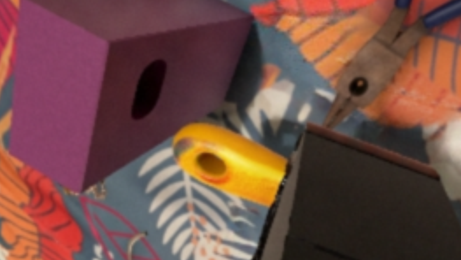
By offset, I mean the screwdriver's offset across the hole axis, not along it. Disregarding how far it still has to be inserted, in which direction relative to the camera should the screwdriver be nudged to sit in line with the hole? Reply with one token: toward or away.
toward

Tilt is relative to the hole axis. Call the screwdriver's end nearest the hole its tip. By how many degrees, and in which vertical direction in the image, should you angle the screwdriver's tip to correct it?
5° up

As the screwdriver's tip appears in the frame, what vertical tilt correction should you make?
Tip tilted up

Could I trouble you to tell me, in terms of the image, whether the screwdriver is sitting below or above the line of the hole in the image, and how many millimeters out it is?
Below, 9.7 mm

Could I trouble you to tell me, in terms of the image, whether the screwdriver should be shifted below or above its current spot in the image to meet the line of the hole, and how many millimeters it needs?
Above, 9.7 mm

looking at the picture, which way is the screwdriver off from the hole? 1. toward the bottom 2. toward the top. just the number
1
